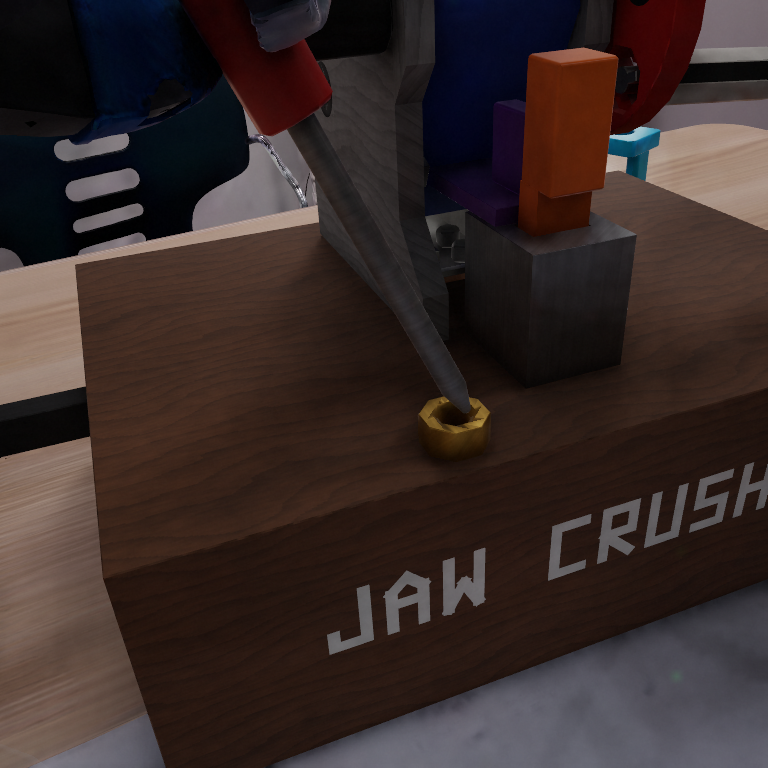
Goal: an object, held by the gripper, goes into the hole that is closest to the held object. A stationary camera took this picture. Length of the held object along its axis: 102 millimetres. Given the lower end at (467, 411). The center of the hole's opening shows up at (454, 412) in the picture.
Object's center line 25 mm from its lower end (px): (417, 324)
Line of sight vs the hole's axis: 57°
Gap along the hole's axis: 0.0029 m
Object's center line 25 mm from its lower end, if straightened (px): (467, 313)
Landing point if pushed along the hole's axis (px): (467, 421)
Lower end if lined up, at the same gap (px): (454, 402)

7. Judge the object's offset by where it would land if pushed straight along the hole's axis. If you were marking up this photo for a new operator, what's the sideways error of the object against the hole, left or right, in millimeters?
Right, 3.0 mm

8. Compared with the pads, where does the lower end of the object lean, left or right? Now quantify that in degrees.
1° right

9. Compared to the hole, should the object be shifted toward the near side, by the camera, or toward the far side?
Toward the far side, 3.7 mm.

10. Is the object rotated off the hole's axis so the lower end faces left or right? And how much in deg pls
26° right

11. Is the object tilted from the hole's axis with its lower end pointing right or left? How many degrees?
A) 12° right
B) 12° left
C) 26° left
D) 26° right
D
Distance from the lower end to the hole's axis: 0.0048 m
